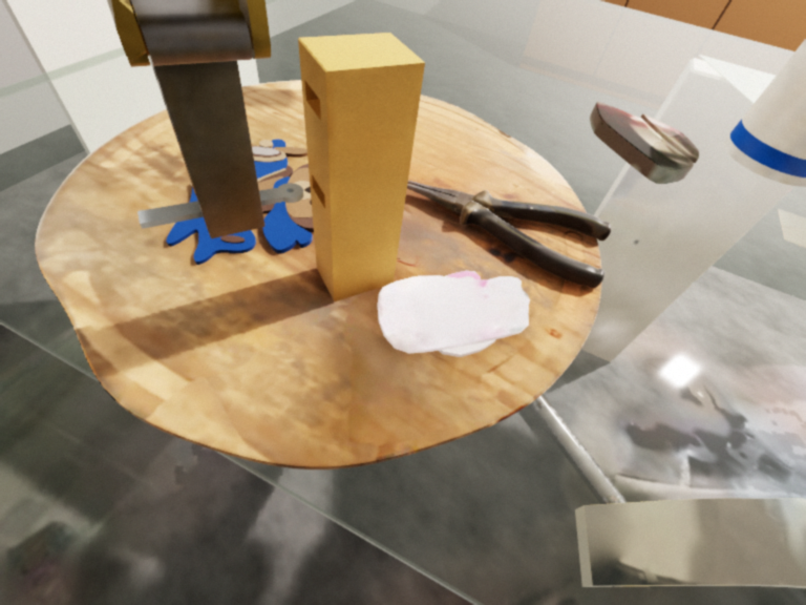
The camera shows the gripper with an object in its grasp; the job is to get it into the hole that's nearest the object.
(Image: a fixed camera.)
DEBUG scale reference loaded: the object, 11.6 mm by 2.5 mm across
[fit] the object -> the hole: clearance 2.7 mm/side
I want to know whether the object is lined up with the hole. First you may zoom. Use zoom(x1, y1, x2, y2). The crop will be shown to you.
zoom(250, 130, 360, 240)
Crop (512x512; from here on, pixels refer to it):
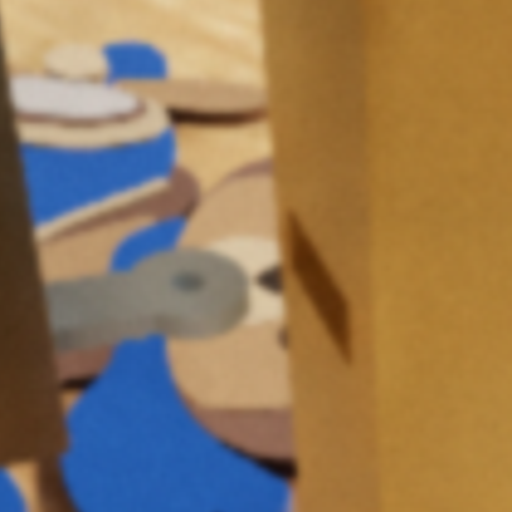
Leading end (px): [246, 282]
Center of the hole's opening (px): [319, 286]
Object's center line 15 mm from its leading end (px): [94, 310]
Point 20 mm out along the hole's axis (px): [122, 327]
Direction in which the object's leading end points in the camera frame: [0.88, -0.28, 0.39]
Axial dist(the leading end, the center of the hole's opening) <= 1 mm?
No
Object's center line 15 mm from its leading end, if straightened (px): [94, 313]
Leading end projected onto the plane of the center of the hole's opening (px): [317, 268]
